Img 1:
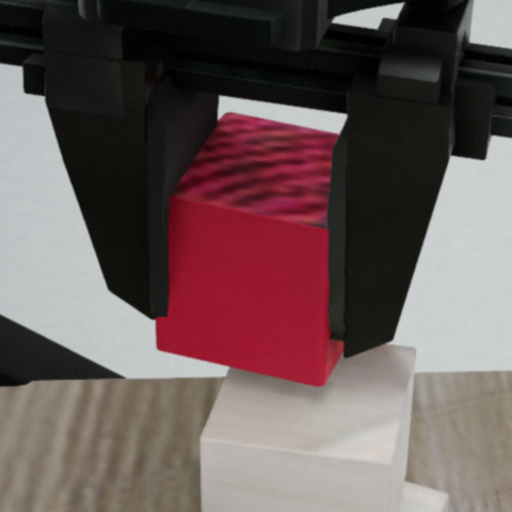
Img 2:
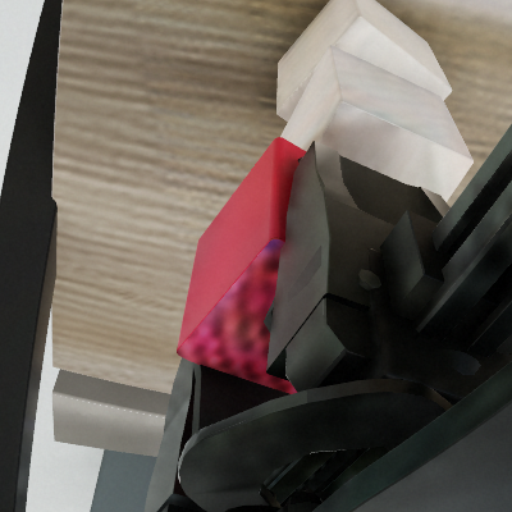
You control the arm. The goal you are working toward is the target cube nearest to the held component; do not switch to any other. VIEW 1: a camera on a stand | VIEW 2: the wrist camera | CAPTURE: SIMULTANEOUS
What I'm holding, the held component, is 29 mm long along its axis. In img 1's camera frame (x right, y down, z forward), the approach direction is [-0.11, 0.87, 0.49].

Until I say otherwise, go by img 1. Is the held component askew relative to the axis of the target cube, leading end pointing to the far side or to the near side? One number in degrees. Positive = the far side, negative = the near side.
0
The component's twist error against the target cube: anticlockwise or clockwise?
The twist error is clockwise.
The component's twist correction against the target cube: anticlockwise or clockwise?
The twist correction is anticlockwise.
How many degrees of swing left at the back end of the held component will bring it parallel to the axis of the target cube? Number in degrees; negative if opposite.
0
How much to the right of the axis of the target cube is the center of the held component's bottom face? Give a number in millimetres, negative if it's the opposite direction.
-7
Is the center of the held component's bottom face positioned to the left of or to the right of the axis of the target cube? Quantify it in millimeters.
left, 7 mm
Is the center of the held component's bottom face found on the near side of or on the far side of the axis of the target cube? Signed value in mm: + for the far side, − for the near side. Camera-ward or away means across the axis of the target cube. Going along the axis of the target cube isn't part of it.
13
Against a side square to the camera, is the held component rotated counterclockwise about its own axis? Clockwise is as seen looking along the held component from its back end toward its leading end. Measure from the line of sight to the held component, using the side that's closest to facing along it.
no
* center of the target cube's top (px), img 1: x=314, y=388
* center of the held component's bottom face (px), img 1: x=271, y=318
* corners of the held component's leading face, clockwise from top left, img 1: x=226, y=256, x=378, y=289, x=322, y=388, x=153, y=350
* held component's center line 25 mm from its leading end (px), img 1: x=273, y=191
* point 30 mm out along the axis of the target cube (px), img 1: x=319, y=233
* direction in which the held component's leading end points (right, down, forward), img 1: [-0.11, 0.87, 0.49]
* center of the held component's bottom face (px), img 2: x=299, y=227
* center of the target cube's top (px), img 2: x=372, y=195
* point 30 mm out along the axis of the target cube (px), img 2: x=393, y=302
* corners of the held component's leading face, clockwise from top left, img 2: x=277, y=133, x=406, y=209, x=317, y=304, x=195, y=243
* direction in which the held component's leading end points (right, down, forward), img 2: [0.03, -0.50, 0.87]
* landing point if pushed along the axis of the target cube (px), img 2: x=299, y=213
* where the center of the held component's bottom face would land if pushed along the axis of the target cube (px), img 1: x=271, y=340
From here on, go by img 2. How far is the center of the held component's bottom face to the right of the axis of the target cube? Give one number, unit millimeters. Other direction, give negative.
-14
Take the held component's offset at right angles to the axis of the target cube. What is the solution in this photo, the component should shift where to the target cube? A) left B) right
B
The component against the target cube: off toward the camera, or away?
away
